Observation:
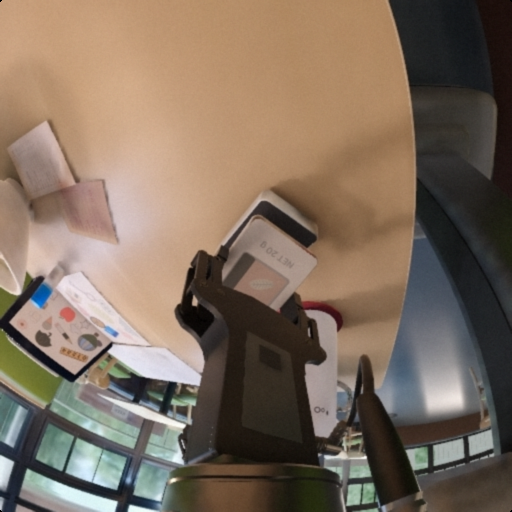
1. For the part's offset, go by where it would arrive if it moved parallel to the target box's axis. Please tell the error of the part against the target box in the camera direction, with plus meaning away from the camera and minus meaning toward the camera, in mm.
+6 mm

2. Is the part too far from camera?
Yes

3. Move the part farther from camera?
No

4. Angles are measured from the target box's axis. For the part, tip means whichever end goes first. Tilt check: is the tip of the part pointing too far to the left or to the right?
left

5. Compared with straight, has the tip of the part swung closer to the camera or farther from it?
farther

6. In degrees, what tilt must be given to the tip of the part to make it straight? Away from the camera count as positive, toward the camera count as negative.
-24°

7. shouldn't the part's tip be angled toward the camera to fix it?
yes
